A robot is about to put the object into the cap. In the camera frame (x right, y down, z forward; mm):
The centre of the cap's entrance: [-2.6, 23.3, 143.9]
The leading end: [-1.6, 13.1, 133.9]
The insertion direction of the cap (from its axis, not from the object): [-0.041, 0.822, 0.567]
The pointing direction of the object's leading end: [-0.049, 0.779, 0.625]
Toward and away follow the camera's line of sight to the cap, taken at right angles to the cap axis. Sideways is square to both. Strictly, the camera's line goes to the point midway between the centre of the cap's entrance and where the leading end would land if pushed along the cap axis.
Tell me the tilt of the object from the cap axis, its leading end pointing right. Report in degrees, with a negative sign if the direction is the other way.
-1
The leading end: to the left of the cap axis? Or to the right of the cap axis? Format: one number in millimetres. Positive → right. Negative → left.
0.5
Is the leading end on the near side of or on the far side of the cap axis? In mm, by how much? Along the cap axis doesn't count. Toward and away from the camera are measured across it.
2.4 mm to the near side
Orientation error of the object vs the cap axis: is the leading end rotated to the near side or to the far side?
Far side
